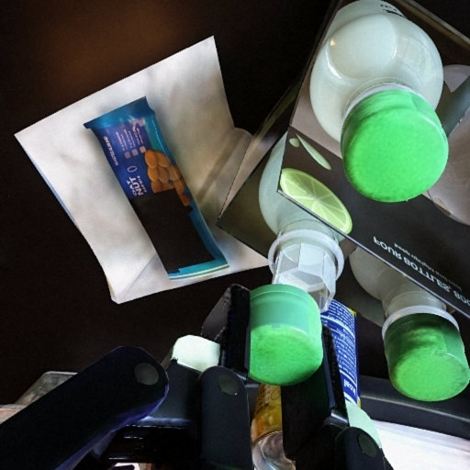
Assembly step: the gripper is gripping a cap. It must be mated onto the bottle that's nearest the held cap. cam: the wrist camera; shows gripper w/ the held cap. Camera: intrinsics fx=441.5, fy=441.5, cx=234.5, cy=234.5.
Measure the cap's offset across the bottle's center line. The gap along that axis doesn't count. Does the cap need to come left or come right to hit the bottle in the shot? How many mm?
Right, 6.3 mm

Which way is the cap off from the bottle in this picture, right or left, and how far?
Left, 6.3 mm

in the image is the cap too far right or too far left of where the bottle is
too far left

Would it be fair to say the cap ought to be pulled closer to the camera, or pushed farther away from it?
pulled

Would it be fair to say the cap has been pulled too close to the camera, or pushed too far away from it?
pushed

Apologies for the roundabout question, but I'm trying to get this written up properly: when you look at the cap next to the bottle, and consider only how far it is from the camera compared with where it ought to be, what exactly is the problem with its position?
It's too far from the camera

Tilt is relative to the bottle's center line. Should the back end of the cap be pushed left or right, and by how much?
Left, 7°
